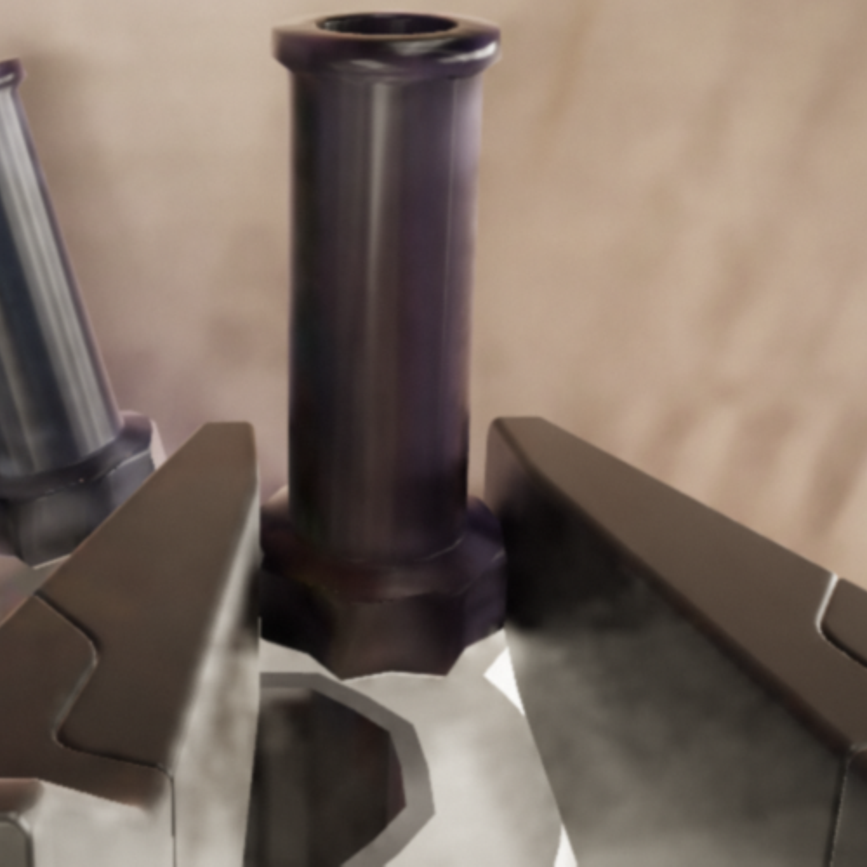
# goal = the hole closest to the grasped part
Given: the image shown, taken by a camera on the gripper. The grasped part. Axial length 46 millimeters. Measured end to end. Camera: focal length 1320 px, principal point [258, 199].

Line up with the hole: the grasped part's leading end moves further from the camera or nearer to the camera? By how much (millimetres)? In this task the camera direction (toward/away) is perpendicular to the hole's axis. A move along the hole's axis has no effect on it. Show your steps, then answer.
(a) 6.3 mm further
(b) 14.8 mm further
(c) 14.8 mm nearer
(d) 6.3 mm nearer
Leading end at [375, 611], hole at [268, 771]
Gap along the axis ≈ 10.2 mm
Pushed straight in, it lands at [371, 722]
Its miss has a component of 54.1 px further from the camera
Scale that way ≈ 8.63 px/mm
Offset = 54.1 / 8.63 = 6.3 mm
So: d
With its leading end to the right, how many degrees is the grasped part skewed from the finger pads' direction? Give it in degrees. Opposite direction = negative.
0
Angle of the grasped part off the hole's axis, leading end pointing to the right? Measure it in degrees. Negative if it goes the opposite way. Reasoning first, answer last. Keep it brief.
Leading end at [375, 611]
30 mm back along its center line: [381, 246]
If it were straight, that would be at [387, 245]
The difference has a component of 6.1 px to the left
At about 14.0 px/mm, that's 6.1 / 14.0 = 0.4 mm
Its back end leans asin(0.4 / 30) = 1° that way, so its leading end points to the right
So: 1
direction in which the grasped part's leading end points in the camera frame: [0.01, 0.96, 0.28]
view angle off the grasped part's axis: 56°
